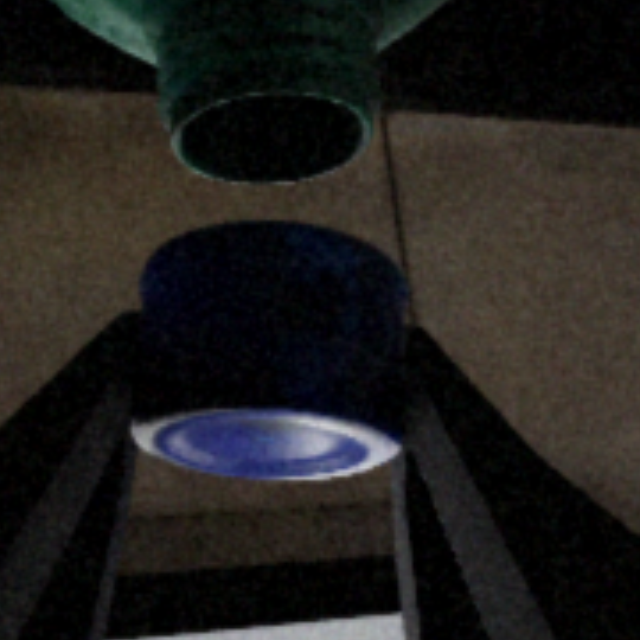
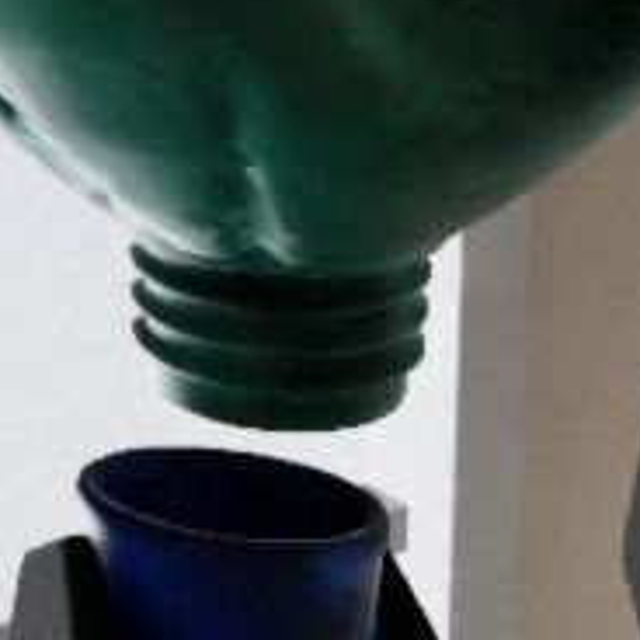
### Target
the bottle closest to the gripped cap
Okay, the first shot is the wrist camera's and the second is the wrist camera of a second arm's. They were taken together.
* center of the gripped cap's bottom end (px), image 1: (274, 282)
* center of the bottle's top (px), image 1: (272, 142)
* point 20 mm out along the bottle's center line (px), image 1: (282, 289)
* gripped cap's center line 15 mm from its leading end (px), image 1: (268, 400)
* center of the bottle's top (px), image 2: (275, 382)
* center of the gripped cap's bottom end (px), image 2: (231, 492)
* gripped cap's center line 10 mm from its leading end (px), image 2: (224, 579)
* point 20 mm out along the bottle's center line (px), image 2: (271, 558)
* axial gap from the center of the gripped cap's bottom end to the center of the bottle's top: 16 mm
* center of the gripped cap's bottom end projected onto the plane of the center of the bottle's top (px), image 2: (233, 354)
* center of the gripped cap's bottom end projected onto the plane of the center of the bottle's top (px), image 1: (268, 171)
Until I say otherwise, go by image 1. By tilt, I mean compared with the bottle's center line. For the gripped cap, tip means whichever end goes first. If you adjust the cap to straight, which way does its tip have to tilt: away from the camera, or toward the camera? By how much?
Toward the camera, 5 degrees
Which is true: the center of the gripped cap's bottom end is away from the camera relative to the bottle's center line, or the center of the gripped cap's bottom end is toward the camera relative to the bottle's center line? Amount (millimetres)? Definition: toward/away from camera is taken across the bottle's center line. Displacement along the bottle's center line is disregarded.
9 mm away
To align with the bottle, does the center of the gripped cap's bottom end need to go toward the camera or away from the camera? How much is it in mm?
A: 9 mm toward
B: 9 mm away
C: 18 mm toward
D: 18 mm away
A
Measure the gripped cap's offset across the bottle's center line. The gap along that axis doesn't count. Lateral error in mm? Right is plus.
-1 mm
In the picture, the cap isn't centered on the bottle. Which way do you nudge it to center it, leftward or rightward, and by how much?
Rightward, 1 mm
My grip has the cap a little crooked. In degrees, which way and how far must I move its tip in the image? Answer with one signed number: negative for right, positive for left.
6°
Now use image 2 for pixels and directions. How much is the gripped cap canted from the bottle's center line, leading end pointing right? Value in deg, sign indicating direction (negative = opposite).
+3
